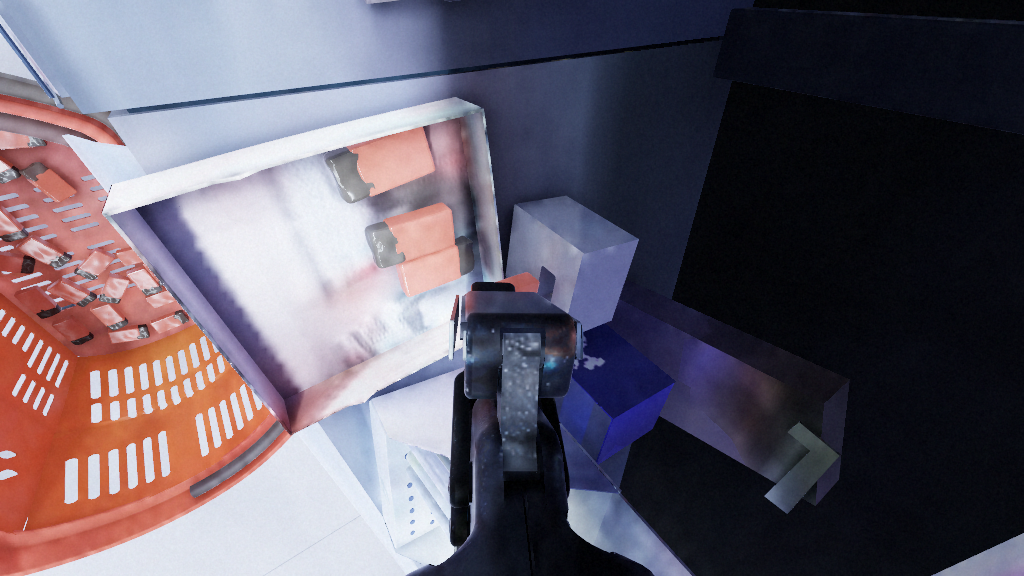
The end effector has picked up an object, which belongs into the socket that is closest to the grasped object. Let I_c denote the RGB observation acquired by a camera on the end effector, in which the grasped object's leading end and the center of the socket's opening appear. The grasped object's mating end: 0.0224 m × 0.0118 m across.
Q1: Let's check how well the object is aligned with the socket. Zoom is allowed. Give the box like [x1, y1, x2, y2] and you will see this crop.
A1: [490, 240, 590, 340]
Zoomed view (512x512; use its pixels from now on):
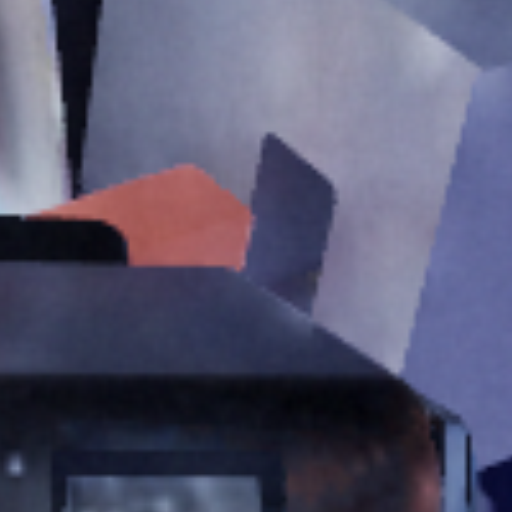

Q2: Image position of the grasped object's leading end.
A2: (212, 265)

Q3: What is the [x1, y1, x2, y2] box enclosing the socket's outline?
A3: [232, 125, 338, 361]

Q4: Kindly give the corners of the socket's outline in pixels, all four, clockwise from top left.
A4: (264, 125), (338, 187), (301, 361), (232, 297)

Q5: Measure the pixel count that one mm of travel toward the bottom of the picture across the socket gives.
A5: 8.7

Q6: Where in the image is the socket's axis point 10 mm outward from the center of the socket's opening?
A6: (213, 266)

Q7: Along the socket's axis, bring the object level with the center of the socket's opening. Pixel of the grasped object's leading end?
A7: (300, 238)

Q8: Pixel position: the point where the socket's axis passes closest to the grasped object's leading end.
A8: (195, 271)

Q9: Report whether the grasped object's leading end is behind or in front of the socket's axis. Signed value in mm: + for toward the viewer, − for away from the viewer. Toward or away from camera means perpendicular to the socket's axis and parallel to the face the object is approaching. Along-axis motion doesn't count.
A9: 3.7

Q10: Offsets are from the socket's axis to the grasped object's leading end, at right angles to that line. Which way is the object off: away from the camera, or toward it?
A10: toward
